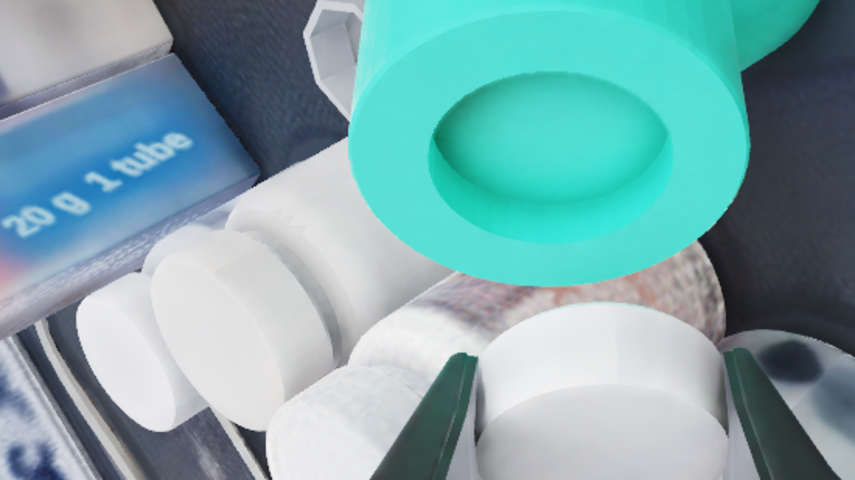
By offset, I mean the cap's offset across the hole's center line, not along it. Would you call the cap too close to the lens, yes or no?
No

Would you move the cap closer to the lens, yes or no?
Yes

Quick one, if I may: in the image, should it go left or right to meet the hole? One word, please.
left
